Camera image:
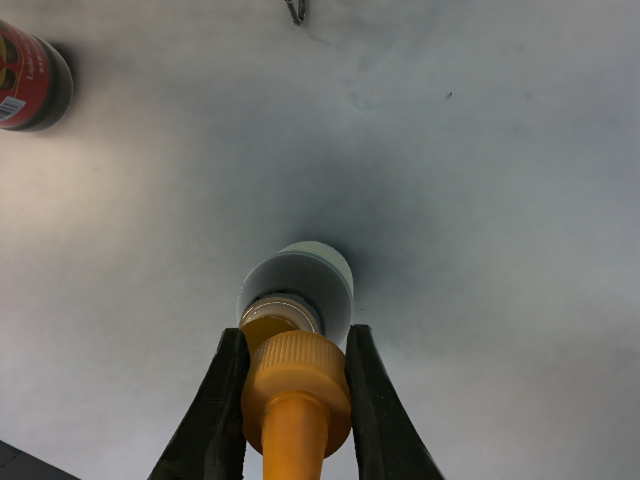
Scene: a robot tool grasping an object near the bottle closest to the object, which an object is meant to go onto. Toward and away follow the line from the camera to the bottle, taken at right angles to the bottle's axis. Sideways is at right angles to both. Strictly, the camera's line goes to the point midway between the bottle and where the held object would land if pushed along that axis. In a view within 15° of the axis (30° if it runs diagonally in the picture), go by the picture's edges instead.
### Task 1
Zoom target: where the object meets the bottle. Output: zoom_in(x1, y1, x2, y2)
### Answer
zoom_in(220, 230, 470, 480)
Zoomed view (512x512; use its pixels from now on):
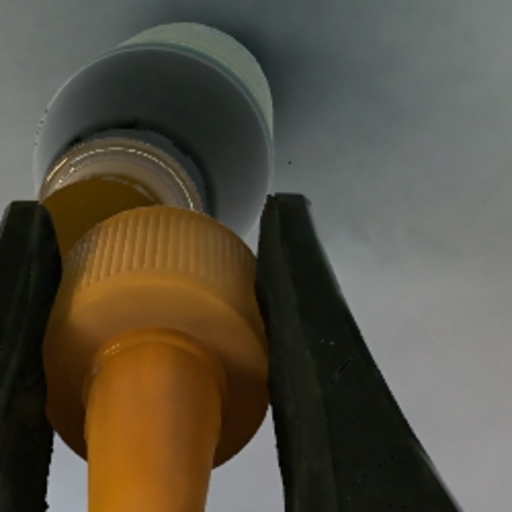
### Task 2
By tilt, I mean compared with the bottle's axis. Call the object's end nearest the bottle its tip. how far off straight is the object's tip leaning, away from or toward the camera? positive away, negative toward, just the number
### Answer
-8°
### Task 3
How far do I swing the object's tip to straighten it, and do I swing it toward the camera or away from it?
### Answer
8°, away from the camera
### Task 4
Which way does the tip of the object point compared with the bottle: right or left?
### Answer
Left
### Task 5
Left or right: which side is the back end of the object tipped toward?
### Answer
Right
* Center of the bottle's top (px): x=98, y=255
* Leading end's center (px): x=162, y=301
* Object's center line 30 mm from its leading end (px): x=151, y=445
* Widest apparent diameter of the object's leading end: 213 px
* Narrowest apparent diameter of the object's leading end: 189 px
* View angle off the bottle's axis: 21°
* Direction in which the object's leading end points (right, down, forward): [0.00, -0.25, 0.97]
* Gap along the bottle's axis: 14.4 mm
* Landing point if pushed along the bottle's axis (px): x=172, y=268
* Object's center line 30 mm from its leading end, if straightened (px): x=130, y=399
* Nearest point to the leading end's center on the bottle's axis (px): x=80, y=287
